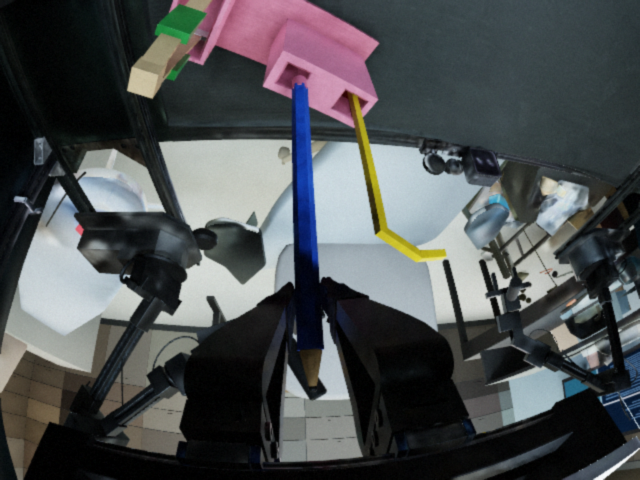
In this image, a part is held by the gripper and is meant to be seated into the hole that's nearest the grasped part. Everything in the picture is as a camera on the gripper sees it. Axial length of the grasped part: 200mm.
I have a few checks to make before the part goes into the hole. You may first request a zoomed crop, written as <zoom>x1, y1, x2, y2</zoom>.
<zoom>240, 10, 340, 110</zoom>
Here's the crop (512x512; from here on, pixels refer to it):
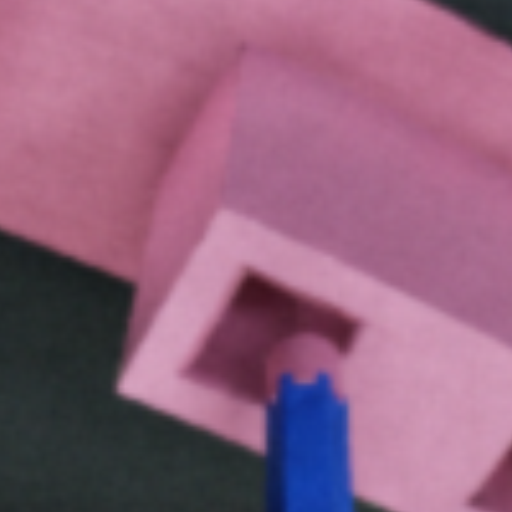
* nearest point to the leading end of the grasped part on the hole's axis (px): (269, 362)

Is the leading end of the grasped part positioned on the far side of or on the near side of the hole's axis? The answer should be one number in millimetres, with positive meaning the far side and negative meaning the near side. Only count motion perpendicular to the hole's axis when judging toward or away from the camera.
-0.5
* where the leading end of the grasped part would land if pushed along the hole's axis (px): (305, 346)

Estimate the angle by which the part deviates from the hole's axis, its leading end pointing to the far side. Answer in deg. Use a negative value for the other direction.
-6.5
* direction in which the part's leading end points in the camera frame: [-0.06, -0.89, 0.45]
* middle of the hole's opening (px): (270, 348)
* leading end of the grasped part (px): (304, 360)
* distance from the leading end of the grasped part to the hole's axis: 5.0 mm
